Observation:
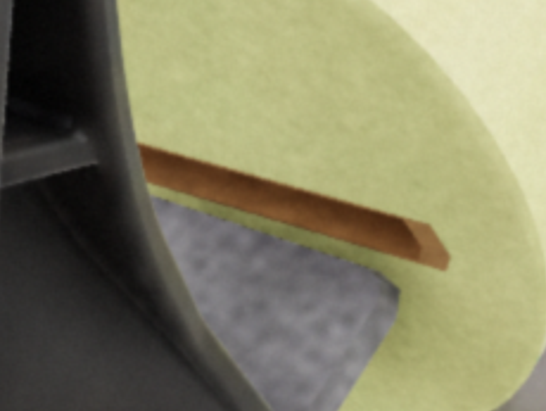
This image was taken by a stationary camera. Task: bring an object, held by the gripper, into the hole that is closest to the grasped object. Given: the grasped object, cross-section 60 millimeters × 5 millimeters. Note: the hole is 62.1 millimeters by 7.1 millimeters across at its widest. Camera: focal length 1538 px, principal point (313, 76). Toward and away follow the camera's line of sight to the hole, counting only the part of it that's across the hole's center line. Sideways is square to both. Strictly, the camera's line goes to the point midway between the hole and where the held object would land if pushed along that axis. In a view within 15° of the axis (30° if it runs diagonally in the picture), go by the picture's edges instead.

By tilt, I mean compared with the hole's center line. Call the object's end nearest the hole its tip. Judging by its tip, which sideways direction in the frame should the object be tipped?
Right
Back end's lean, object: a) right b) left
a
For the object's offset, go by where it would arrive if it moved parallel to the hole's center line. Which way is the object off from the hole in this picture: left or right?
right
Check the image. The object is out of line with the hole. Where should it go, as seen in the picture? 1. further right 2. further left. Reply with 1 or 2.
2
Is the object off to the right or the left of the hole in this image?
The right
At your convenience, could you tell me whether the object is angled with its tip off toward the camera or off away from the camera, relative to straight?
Toward
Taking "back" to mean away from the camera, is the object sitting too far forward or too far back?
too far back
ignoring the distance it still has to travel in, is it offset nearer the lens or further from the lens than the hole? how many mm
further from the lens, 5 mm
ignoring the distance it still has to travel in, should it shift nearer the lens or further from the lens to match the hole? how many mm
nearer the lens, 5 mm
